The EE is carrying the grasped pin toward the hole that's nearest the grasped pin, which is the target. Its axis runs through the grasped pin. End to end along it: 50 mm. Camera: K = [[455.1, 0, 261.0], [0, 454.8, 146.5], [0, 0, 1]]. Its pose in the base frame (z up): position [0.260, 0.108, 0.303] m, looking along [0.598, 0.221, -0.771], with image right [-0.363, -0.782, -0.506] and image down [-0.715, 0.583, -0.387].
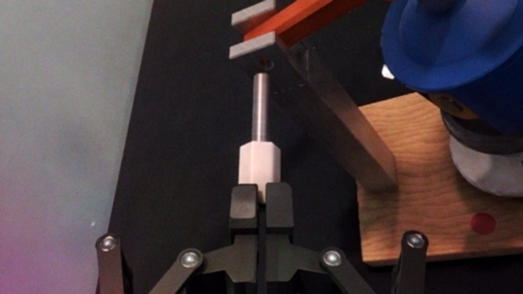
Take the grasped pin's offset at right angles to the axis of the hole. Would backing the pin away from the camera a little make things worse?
No

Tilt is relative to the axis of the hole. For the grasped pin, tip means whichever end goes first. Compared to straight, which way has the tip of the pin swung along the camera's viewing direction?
Toward the camera

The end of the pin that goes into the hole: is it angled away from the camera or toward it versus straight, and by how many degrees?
Toward the camera, 7°

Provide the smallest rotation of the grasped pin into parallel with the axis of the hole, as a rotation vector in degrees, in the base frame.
[3, 5, 3]

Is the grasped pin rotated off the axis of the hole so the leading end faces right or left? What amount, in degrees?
0°

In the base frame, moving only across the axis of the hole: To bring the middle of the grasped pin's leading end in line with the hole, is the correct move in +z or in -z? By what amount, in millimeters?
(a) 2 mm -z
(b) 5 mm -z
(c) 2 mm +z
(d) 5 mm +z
b

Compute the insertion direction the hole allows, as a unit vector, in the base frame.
[0.89, -0.45, 0.00]
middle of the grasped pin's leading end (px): [262, 75]
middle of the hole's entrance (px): [264, 64]
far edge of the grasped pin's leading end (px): [262, 79]
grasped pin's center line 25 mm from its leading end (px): [260, 138]
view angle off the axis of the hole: 54°
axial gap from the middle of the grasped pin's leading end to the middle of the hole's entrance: 9 mm
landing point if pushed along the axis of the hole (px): [262, 56]
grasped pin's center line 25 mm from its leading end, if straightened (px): [260, 135]
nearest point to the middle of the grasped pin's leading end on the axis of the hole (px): [263, 83]
